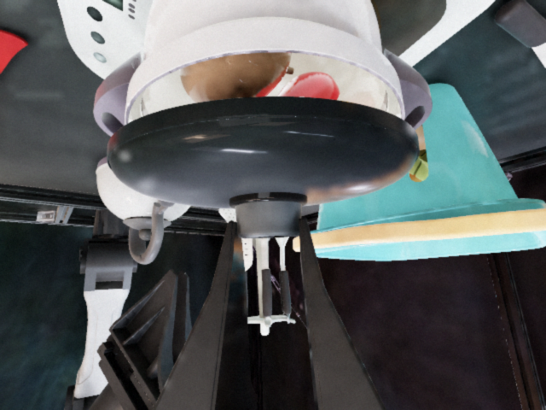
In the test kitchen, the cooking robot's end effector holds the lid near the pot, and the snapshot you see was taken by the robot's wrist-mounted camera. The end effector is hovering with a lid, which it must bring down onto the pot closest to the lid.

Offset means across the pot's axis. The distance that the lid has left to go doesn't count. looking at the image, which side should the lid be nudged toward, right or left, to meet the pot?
right
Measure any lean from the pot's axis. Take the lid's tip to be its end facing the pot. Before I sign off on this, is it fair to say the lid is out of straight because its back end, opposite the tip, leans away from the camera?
Yes
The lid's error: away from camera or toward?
Toward the camera.
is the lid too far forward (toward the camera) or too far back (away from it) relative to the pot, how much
too far forward, 5.8 mm
